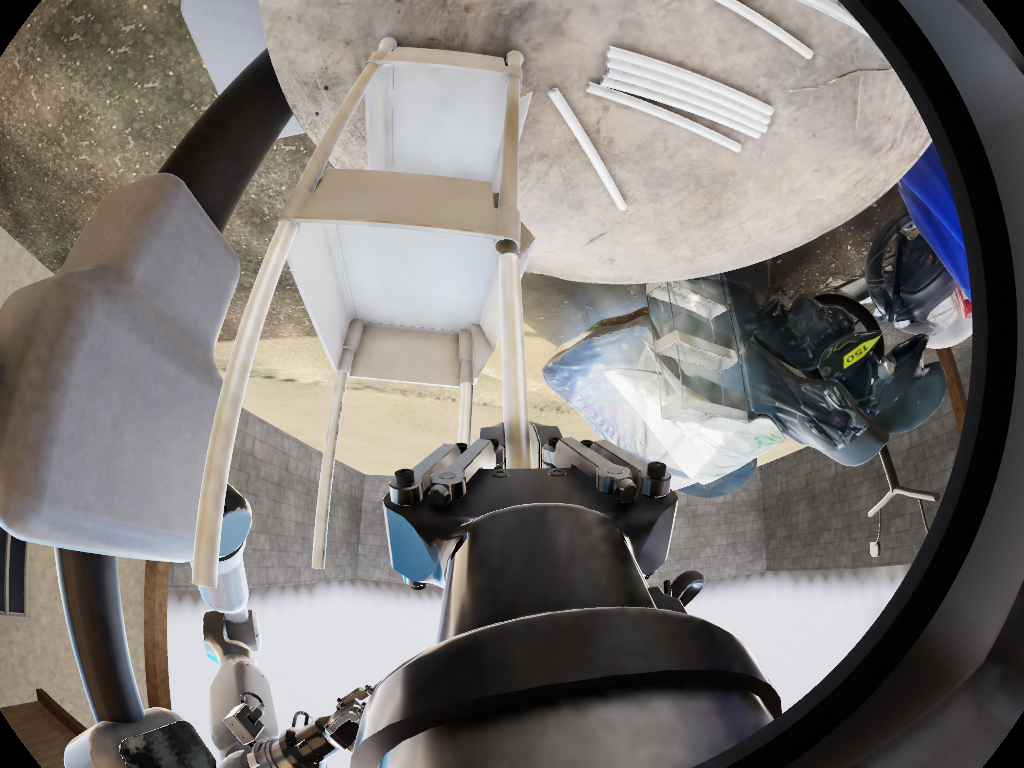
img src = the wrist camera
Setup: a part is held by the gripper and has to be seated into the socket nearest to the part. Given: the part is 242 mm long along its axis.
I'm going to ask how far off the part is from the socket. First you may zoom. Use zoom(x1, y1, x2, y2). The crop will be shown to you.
zoom(470, 220, 570, 320)
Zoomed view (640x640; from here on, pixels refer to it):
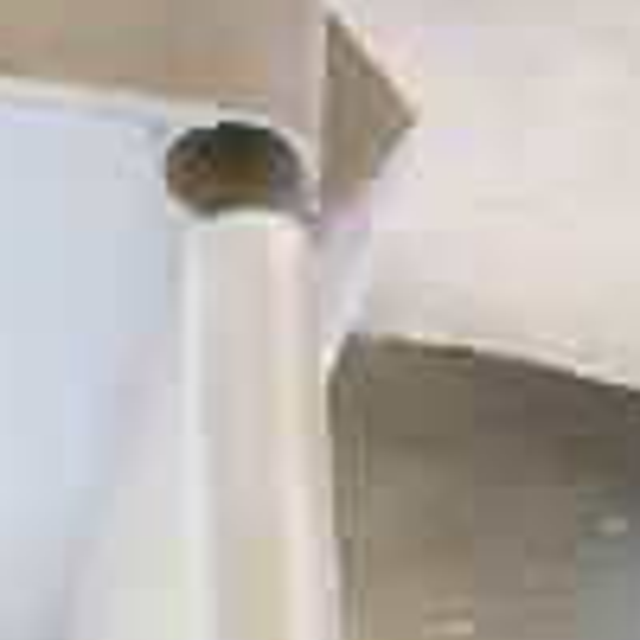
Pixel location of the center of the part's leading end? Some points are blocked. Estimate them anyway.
[249, 251]
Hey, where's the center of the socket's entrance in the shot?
[233, 170]
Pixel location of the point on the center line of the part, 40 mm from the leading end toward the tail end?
[263, 557]
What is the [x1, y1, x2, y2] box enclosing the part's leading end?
[183, 207, 316, 292]
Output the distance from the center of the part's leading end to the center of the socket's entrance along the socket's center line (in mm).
3.1 mm
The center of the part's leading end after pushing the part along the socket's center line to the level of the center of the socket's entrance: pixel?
[250, 229]
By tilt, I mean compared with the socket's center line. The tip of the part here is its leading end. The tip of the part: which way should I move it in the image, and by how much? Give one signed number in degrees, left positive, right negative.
-3°
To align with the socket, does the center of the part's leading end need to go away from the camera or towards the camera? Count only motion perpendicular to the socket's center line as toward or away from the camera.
towards
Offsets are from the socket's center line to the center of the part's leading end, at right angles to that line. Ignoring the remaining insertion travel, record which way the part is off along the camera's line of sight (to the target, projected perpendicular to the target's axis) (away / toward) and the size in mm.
Away, 9.7 mm
